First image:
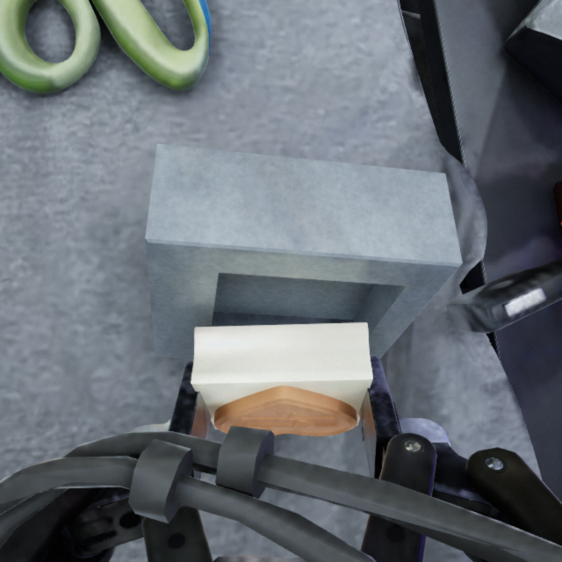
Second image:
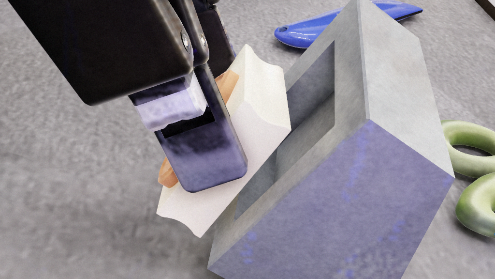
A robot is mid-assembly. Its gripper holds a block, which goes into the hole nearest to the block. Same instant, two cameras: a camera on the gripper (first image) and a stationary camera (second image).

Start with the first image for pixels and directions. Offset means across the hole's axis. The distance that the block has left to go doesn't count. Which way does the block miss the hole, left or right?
left
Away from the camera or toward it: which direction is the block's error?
Away from the camera.
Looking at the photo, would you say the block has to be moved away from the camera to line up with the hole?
No
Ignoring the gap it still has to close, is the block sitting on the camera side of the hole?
No
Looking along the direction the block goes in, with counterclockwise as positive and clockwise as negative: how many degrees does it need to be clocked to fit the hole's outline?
-11°
